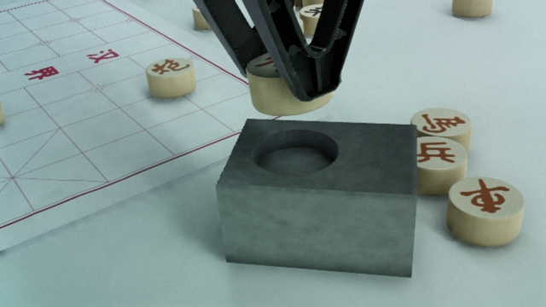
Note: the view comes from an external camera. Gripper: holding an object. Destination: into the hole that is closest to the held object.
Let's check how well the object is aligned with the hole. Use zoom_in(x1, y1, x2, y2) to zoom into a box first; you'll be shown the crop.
zoom_in(190, 30, 380, 220)
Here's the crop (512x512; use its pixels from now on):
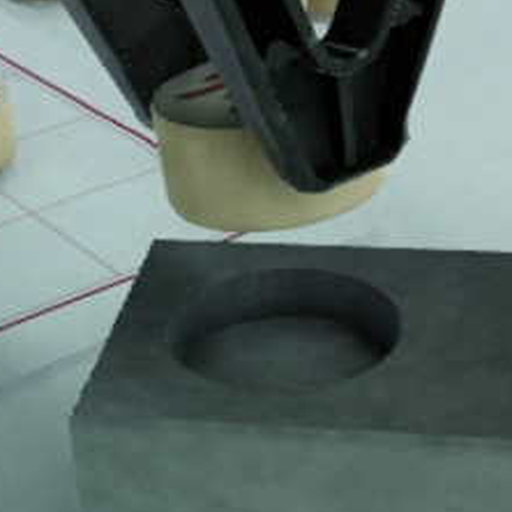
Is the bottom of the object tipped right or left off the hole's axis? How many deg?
5 degrees right
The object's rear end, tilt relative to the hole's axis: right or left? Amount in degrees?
5 degrees left
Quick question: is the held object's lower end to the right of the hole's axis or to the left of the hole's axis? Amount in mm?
0.3 mm right
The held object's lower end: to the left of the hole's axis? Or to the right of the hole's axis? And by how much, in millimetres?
0.3 mm right
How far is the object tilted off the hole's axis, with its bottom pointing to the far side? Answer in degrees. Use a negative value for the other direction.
-3
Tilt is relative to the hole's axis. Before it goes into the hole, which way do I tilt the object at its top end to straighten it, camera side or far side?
Camera side
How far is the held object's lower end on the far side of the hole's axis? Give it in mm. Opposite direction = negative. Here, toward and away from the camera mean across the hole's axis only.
-9.2
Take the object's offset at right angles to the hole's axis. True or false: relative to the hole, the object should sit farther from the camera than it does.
True
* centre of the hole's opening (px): [283, 326]
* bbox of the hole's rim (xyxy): [165, 268, 401, 391]
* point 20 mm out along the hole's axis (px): [275, 181]
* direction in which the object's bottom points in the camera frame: [0.15, 0.87, 0.48]
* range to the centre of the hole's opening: 20.6 cm
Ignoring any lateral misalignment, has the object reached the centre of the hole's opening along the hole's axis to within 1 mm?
no
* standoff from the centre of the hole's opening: 23.9 mm
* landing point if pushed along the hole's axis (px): [287, 366]
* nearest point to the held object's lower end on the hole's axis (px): [273, 151]
